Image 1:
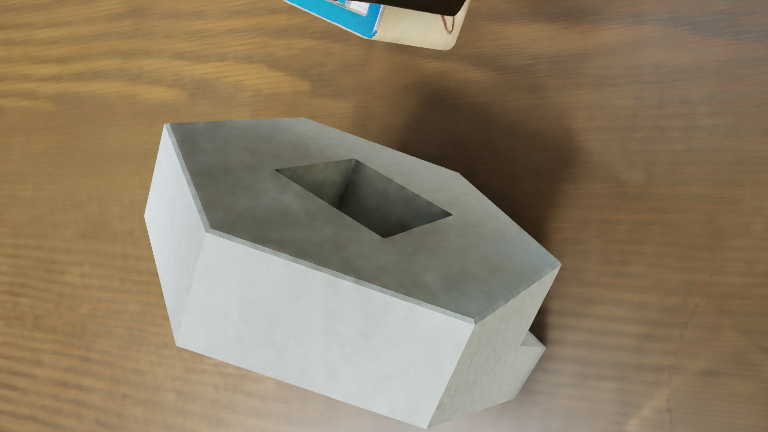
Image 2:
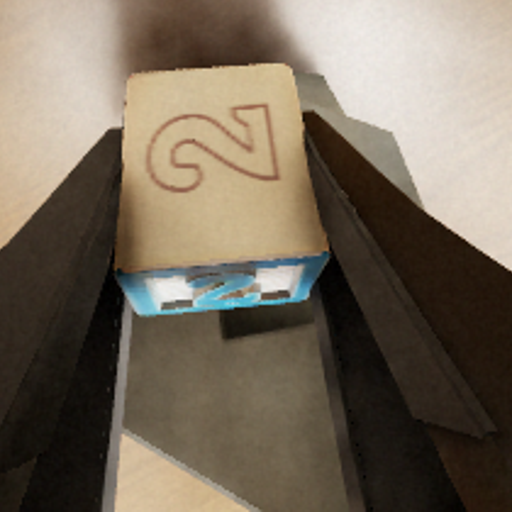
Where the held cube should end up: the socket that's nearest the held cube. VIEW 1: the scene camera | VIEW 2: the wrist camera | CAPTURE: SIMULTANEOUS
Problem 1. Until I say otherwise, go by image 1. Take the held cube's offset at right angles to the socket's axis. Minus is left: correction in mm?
13.0 mm

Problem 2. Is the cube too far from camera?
Yes
